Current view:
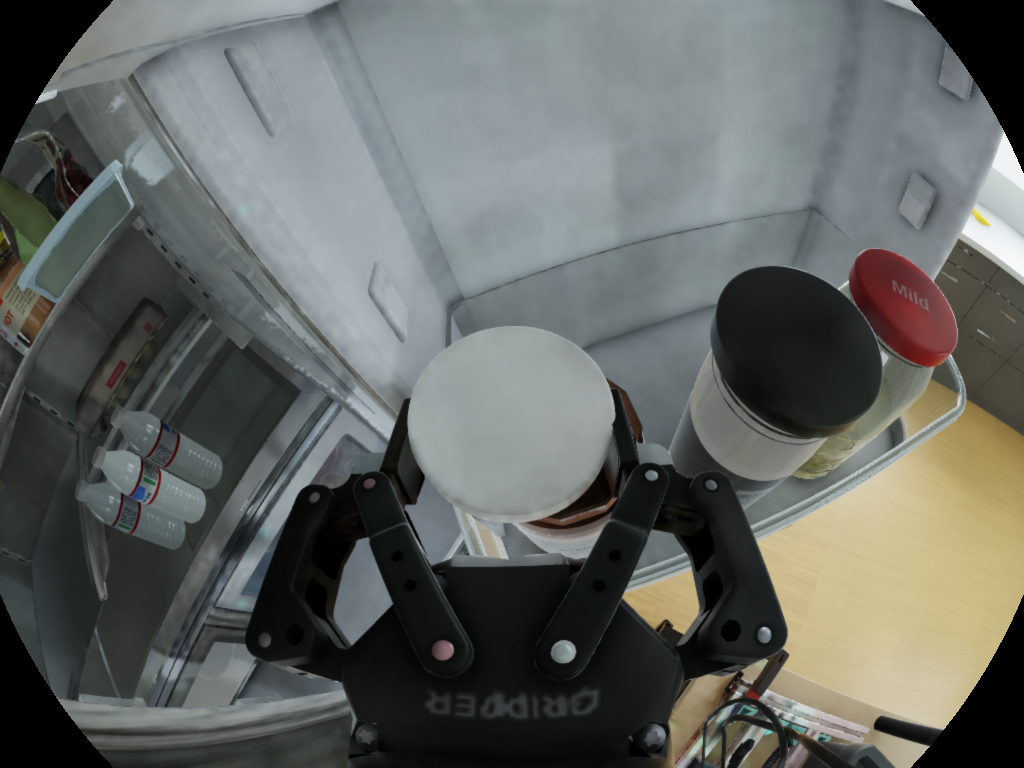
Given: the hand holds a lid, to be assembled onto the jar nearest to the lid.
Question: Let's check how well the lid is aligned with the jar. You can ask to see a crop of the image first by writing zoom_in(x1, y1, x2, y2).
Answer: zoom_in(280, 290, 710, 720)
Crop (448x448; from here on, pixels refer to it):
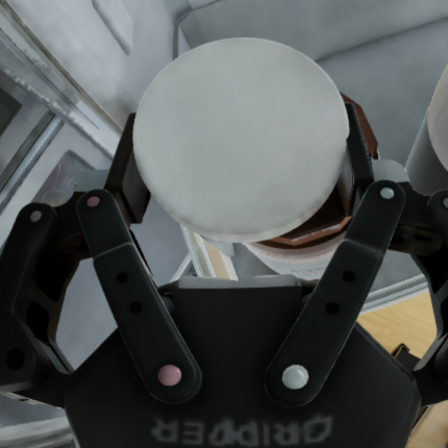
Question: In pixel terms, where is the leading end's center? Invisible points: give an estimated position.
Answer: (241,142)
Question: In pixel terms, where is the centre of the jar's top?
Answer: (289,151)
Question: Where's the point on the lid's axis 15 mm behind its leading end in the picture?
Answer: (239,124)
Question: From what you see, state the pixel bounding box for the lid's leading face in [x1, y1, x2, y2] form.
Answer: [143, 59, 342, 242]
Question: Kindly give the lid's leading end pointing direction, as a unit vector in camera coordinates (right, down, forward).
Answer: [0.05, 0.50, 0.86]
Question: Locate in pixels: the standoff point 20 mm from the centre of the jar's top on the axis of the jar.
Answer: (283,127)
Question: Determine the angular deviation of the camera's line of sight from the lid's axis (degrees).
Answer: 24.0°
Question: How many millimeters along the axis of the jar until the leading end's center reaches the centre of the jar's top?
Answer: 9.0 mm
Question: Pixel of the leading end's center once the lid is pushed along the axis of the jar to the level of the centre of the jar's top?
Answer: (246,152)
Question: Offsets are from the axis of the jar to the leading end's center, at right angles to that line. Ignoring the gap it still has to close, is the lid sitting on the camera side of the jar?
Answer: No
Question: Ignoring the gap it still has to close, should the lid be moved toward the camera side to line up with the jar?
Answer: Yes
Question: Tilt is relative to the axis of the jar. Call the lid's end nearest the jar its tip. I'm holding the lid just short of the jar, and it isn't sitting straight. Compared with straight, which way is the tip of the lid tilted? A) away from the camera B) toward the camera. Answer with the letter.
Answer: A
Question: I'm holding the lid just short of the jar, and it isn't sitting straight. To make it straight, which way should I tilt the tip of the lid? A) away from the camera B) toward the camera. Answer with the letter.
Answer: B
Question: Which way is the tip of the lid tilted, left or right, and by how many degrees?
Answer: Left, 8.1 degrees
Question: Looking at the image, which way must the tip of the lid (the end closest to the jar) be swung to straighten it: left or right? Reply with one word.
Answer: right
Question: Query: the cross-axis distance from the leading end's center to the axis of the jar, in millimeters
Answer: 16.5 mm
